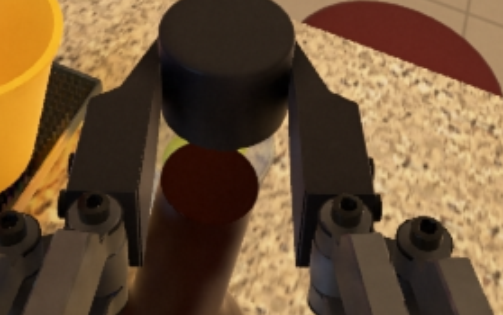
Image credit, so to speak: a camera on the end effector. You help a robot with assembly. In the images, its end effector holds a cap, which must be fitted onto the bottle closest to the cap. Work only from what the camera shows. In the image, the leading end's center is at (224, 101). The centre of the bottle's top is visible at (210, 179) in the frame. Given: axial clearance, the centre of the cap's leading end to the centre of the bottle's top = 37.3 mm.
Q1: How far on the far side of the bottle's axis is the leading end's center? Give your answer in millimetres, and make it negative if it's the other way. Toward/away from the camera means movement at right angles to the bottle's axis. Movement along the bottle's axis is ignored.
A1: -4
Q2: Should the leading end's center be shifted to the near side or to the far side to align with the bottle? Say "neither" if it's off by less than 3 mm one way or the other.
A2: Far side
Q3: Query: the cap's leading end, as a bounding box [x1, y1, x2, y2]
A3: [160, 59, 287, 150]
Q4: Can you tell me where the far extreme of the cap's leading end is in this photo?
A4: (237, 59)
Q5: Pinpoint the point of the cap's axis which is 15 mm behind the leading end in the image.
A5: (226, 56)
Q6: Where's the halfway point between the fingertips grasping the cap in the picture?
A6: (226, 39)
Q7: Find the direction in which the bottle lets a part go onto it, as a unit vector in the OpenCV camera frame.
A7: [-0.21, 0.73, 0.65]
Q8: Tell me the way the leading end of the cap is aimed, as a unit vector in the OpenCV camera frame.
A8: [-0.06, 0.78, 0.62]
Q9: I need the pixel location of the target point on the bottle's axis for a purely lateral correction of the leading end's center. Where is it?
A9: (236, 91)
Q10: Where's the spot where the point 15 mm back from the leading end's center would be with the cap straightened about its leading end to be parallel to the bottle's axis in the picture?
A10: (236, 59)
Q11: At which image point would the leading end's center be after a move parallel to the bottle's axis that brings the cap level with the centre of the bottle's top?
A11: (200, 189)
